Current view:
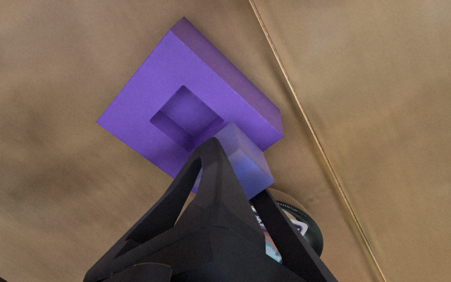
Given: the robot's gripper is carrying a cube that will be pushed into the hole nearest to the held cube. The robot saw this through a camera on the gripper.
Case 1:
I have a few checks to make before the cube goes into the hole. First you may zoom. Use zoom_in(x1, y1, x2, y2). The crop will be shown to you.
zoom_in(140, 20, 370, 250)
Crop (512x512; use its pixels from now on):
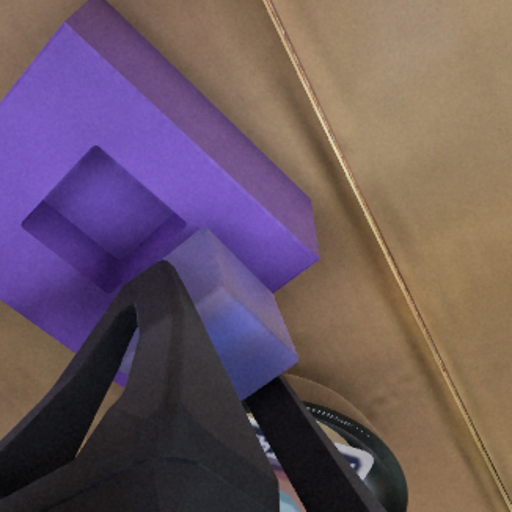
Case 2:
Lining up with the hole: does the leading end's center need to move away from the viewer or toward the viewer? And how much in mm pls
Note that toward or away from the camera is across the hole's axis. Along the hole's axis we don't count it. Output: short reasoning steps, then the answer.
Leading end at (194, 294), hole at (102, 224)
Gap along the axis ≈ 5.4 mm
Pushed straight in, it lands at (196, 282)
Its miss has a component of 31.7 px away from the viewer
Scale that way ≈ 3.27 px/mm
Offset = 31.7 / 3.27 = 9.7 mm
Answer: 9.7 mm toward
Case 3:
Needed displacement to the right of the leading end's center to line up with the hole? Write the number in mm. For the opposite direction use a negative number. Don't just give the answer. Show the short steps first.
Leading end at (194, 294), hole at (102, 224)
Gap along the axis ≈ 5.4 mm
Pushed straight in, it lands at (196, 282)
Its miss has a component of 105.6 px to the right
Scale that way ≈ 3.94 px/mm
Offset = 105.6 / 3.94 = 26.8 mm
Answer: -26.8
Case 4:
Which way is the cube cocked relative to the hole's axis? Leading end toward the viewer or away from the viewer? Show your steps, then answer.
Leading end at (194, 294)
10 mm back along its center line: (199, 318)
If it were straight, that would be at (191, 319)
The difference has a component of 2.8 px toward the viewer
At about 3.29 px/mm, that's 2.8 / 3.29 = 0.9 mm
Its tail end leans asin(0.9 / 10) = 5° that way, so its leading end points away from the viewer
Answer: Away
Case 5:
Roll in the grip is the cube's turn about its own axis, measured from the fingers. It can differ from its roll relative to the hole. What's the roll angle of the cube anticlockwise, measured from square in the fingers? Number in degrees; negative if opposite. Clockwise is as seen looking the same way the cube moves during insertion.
-2
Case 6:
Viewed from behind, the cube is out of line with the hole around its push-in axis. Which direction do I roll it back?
Counterclockwise
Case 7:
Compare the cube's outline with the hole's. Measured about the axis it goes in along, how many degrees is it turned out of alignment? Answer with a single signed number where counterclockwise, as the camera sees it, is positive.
-6 degrees
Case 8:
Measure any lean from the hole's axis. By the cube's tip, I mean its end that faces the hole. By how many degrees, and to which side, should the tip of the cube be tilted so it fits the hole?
11° to the right
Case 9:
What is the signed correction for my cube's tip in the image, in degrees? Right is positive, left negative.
11°
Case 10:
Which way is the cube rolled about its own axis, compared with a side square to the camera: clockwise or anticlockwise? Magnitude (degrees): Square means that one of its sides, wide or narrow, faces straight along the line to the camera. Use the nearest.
30° anticlockwise
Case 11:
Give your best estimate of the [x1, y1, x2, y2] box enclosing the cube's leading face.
[113, 223, 273, 357]
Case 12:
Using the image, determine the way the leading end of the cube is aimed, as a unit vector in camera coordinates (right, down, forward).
[-0.11, -0.52, 0.85]
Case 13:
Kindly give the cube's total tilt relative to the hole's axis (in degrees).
12
